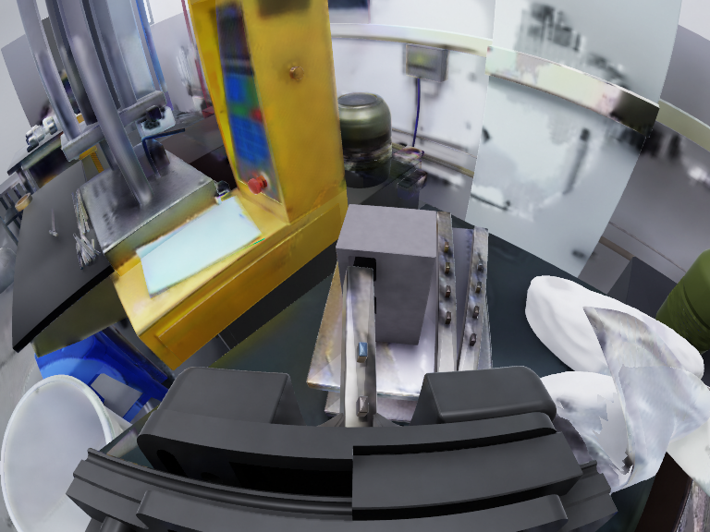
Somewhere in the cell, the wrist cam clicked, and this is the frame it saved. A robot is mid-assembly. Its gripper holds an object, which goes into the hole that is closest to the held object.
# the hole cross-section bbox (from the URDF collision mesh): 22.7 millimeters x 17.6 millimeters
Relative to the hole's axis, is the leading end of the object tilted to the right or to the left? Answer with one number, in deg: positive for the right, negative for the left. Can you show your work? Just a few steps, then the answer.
Leading end at (357, 276)
50 mm back along its center line: (357, 348)
If it were straight, that would be at (341, 346)
The difference has a component of 16.2 px to the right
At about 1.84 px/mm, that's 16.2 / 1.84 = 8.8 mm
Its tail end leans asin(8.8 / 50) = 10° that way, so its leading end points to the left
So: -10
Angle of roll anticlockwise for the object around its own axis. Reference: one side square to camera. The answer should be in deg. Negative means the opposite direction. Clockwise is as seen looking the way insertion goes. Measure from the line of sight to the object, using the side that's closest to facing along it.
-9
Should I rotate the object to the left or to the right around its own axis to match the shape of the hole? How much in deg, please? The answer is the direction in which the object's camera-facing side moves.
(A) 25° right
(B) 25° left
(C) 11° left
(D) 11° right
C
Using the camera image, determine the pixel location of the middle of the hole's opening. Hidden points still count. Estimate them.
(362, 269)
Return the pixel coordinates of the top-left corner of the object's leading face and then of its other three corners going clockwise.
(347, 264), (373, 267), (367, 287), (343, 285)
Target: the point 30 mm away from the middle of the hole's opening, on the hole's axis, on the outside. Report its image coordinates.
(354, 307)
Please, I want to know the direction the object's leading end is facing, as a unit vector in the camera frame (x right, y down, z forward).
[0.00, -0.76, 0.64]
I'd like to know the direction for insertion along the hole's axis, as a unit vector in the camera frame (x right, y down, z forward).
[0.18, -0.74, 0.65]
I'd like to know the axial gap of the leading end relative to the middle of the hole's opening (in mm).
6.4
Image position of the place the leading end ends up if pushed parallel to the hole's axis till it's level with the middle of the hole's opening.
(359, 269)
